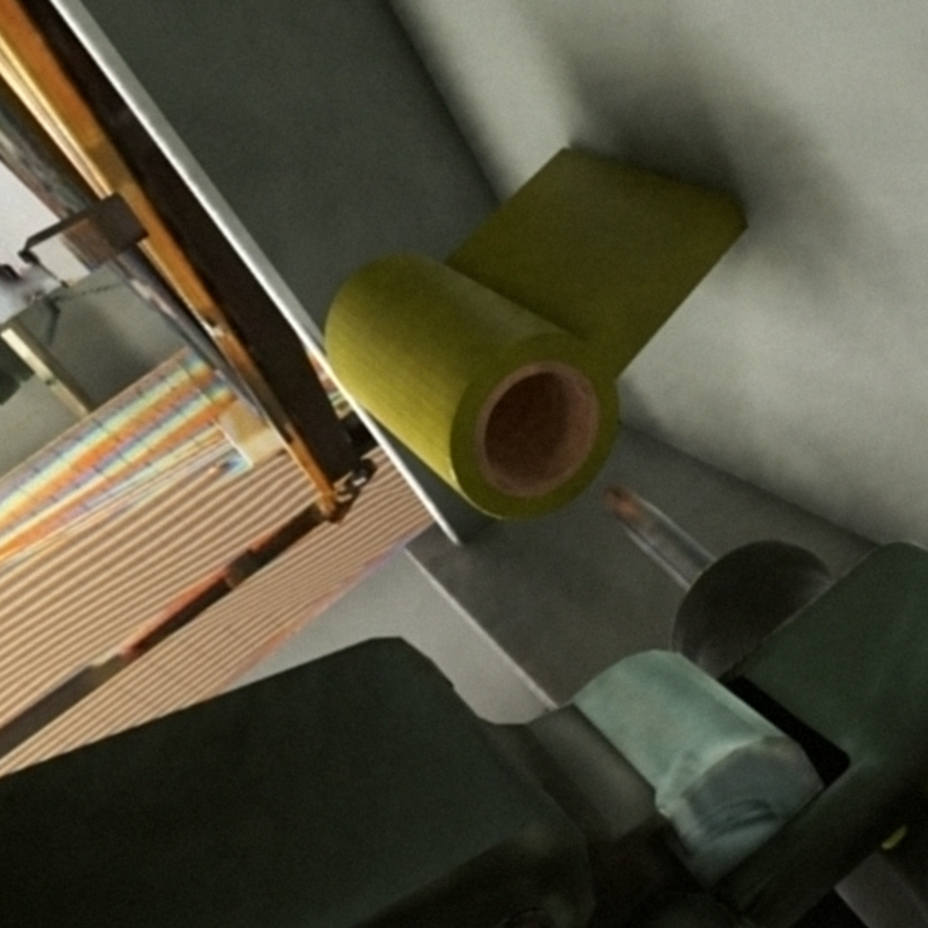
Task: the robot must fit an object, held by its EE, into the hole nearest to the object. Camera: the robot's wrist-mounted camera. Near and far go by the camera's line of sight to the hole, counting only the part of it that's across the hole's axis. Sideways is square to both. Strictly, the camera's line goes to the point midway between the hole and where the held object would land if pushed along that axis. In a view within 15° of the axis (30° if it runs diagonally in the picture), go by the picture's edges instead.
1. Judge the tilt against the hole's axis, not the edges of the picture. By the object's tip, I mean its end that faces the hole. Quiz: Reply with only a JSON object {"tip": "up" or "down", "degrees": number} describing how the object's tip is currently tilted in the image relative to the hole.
{"tip": "up", "degrees": 4.3}
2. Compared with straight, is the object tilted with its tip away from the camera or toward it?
It's tilted with its tip away from the camera.
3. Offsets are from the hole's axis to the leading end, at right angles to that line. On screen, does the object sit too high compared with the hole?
No
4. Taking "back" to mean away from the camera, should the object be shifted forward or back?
forward
